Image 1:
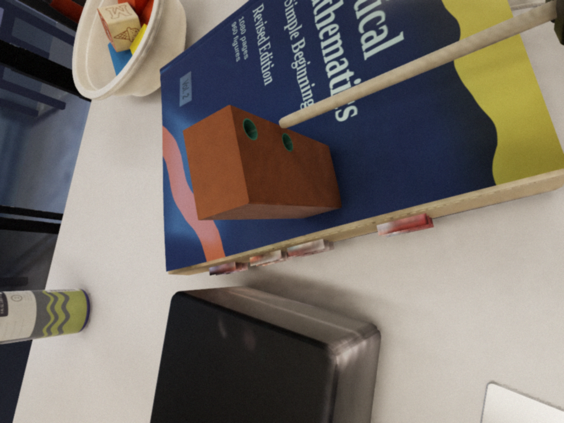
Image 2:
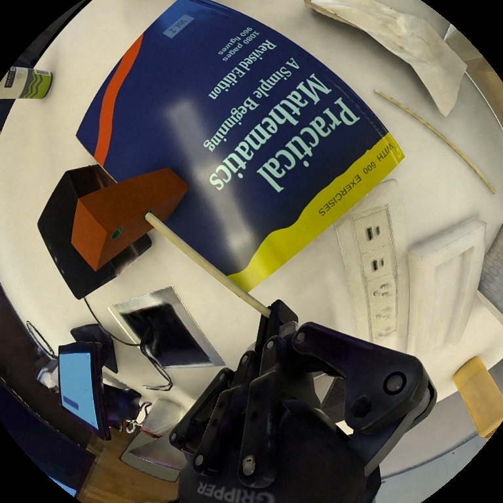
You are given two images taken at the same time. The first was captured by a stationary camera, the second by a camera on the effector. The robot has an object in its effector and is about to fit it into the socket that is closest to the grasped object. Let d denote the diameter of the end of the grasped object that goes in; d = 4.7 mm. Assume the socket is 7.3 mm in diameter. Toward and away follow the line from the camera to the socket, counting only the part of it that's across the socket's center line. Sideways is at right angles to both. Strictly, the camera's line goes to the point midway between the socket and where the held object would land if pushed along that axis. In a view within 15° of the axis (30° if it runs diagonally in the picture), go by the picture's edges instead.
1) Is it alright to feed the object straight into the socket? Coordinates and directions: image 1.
No. Swing the object's tail end 4.0° toward the viewer, pivoting on its leading end. Move the object 7.9 mm toward the bottom of the picture and 3.8 mm away from the viewer. Then slide it straight in.
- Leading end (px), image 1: [280, 124]
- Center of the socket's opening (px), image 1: [287, 142]
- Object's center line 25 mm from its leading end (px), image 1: [337, 100]
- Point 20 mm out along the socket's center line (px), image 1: [329, 124]
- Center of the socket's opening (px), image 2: [147, 214]
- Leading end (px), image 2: [146, 214]
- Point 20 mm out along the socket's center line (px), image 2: [171, 237]
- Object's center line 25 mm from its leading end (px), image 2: [180, 244]
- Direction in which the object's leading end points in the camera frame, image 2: [-0.73, -0.64, -0.26]
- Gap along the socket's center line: 2.3 mm
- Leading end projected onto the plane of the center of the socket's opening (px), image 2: [144, 211]
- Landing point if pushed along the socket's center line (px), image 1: [276, 126]
